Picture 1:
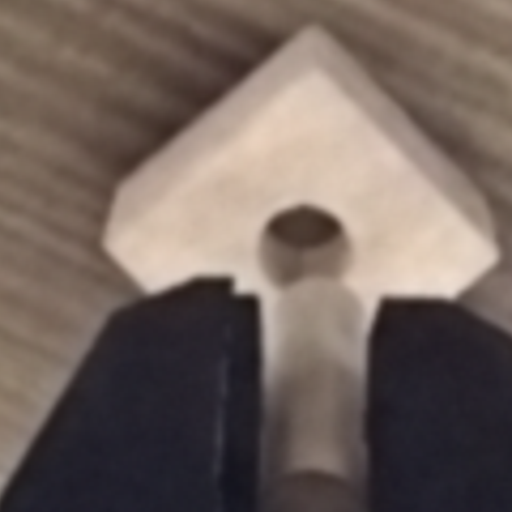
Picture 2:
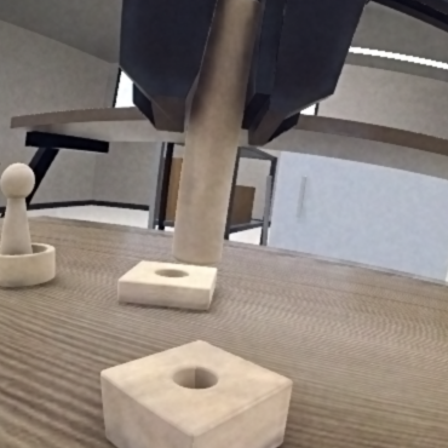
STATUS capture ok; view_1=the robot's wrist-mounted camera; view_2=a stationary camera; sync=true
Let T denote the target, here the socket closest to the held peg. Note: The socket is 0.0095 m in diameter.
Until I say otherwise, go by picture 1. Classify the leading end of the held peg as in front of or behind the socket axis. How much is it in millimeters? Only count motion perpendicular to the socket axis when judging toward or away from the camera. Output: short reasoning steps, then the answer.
Picture 1: leading end at [319, 322], socket at [304, 252]
Picture 2: leading end at [196, 258], socket at [195, 375]
Let g be the gap along the axis, d the offset away from picture 1's camera, and s the offset to the right in picture 1
s ≈ 1.6 mm
In picture 1 it looks 6.2 mm out along the axis: 0.36 g + 0.93 d - 0.01 s = 6.2
In picture 2 it looks 20.6 mm out along the axis: 0.88 g + 0.47 d - 0.02 s = 20.6
Solving: g = 25.1 mm, d = -3.0 mm
Answer: in front, 3.0 mm

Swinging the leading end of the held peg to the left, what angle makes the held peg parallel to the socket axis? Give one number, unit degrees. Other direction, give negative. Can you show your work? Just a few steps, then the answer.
Leading end at [319, 322]
30 mm back along its center line: [315, 444]
If it were straight, that would be at [320, 476]
The difference has a component of 5.0 px to the left
At about 12.76 px/mm, that's 5.0 / 12.76 = 0.4 mm
Its tail end leans asin(0.4 / 30) = 1° that way, so its leading end points to the right
Answer: 1

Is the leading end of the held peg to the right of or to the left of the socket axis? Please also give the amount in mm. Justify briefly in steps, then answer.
Leading end at [319, 322], socket at [304, 252]
Gap along the axis ≈ 25.1 mm
Pushed straight in, it lands at [319, 224]
Its miss has a component of 15.0 px to the right
Scale that way ≈ 9.61 px/mm
Offset = 15.0 / 9.61 = 1.6 mm
Answer: right, 1.6 mm

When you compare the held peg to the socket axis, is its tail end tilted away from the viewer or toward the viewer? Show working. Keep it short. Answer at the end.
Leading end at [319, 322]
30 mm back along its center line: [315, 444]
If it were straight, that would be at [320, 476]
The difference has a component of 31.3 px toward the viewer
At about 12.13 px/mm, that's 31.3 / 12.13 = 2.6 mm
Its tail end leans asin(2.6 / 30) = 5° that way, so its leading end points away from the viewer
Answer: toward

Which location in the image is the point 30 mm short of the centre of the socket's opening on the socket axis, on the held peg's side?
[302, 376]

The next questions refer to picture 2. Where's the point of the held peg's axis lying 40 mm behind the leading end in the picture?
[232, 36]

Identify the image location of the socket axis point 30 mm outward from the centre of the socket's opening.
[206, 230]

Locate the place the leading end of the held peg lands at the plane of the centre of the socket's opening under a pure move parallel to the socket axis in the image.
[188, 382]

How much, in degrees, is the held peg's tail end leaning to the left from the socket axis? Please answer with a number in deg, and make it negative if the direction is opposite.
-1
